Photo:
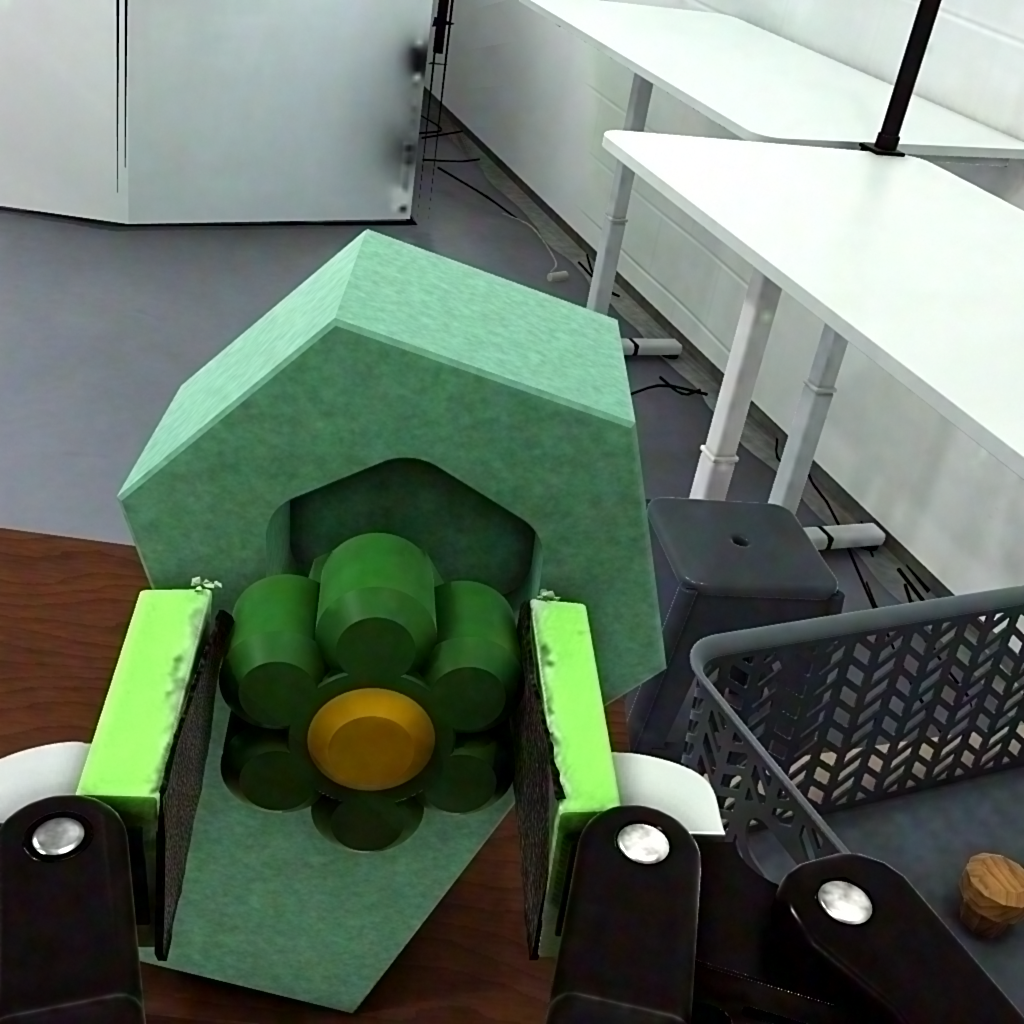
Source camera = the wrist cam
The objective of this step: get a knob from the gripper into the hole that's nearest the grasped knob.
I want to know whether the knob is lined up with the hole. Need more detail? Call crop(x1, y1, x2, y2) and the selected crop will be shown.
crop(100, 350, 710, 960)
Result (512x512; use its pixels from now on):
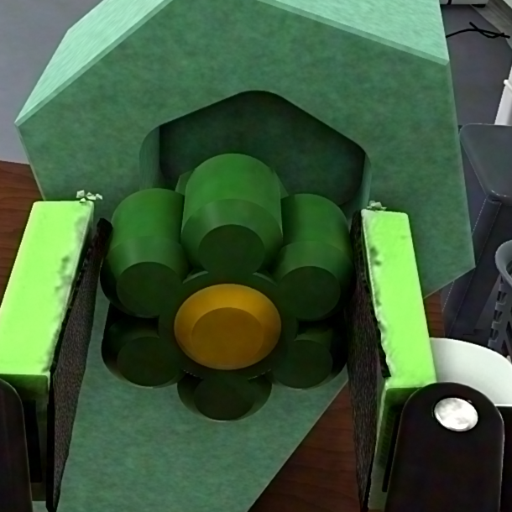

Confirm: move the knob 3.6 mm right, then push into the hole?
No. Swing the knob's tail end 5° left and 5° away from the camera, pivoting on its leading end. Then make that move, and push it straight in.
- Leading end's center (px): [230, 210]
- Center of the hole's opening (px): [253, 200]
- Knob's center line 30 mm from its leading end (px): [228, 319]
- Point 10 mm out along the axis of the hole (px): [248, 234]
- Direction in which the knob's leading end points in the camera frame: [-0.09, -0.45, 0.89]
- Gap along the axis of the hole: 2.8 mm
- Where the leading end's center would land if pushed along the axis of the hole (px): [232, 200]
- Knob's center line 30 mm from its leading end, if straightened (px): [208, 330]
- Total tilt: 7°
